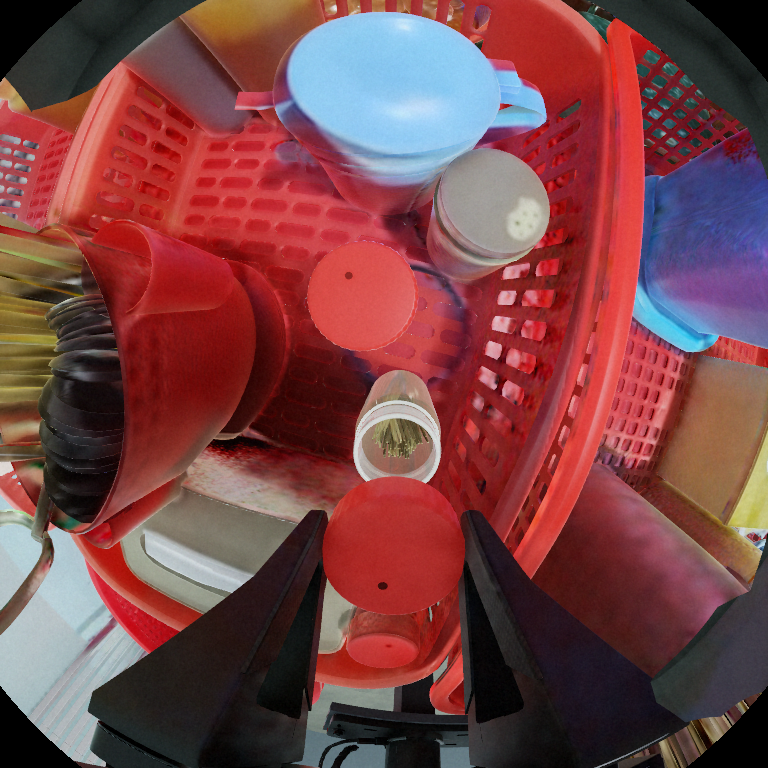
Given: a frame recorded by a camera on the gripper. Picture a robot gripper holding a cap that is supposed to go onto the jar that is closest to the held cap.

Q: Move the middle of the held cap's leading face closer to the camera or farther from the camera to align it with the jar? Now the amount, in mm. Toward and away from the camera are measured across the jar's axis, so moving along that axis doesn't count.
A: 15.7 mm closer
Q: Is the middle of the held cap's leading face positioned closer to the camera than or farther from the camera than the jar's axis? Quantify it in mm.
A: 15.7 mm farther
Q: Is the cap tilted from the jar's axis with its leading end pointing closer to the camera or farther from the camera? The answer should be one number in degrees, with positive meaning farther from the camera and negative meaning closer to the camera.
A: 9.1
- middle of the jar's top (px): [396, 455]
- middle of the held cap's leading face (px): [393, 536]
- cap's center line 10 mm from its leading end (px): [393, 551]
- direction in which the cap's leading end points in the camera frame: [0.03, -0.03, 1.00]
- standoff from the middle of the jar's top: 32.0 mm
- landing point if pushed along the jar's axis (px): [396, 490]
